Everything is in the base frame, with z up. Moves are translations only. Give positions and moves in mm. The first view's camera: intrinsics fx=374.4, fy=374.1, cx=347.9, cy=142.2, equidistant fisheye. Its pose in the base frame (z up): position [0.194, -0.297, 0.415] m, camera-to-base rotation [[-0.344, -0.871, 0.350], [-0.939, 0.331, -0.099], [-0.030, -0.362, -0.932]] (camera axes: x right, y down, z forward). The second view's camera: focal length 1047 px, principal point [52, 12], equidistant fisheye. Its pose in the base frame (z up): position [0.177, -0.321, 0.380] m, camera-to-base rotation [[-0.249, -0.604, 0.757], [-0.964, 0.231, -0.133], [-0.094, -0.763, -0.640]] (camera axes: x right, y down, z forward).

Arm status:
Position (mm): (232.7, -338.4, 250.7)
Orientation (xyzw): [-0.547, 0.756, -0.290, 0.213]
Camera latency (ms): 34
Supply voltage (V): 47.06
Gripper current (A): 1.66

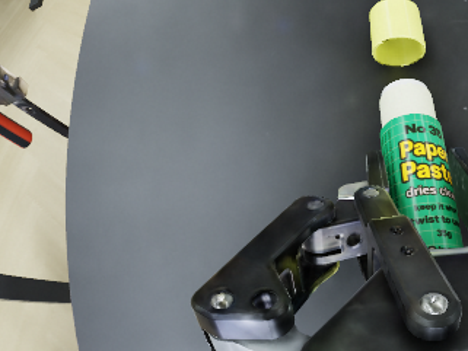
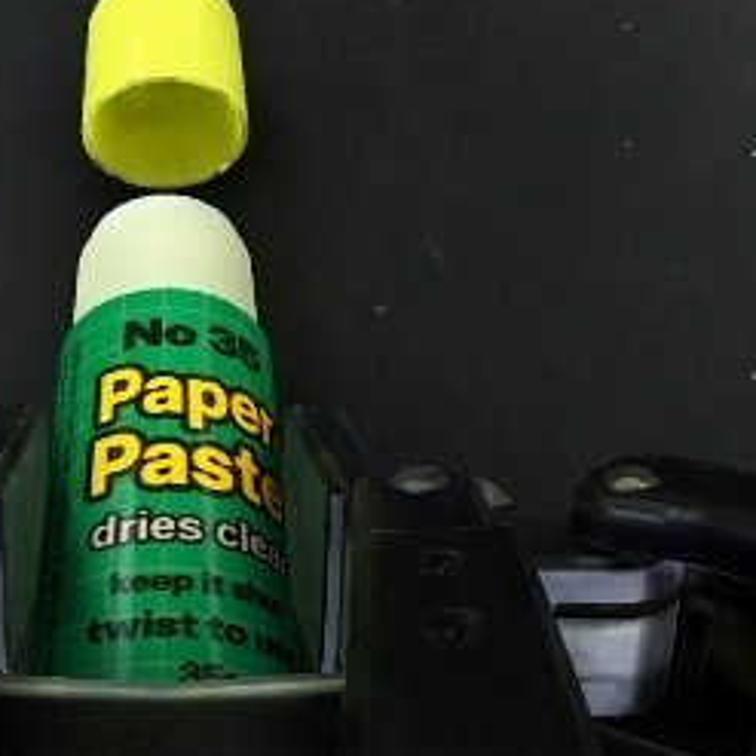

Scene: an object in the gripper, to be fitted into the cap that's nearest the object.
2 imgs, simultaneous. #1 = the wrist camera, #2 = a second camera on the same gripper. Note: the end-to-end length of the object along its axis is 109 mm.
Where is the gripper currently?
(232.7, -338.4, 250.7)
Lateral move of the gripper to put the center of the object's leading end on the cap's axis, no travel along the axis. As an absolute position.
(232.6, -338.8, 247.0)
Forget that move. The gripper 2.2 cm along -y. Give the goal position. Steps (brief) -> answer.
Now at (232.7, -338.4, 250.7)
Move by (0.0, -22.0, 0.0)
x: 232.7 + 0.0 = 232.7
y: -338.4 - 22.0 = -360.4
z: 250.7 + 0.0 = 250.7
So: (232.7, -360.4, 250.7)
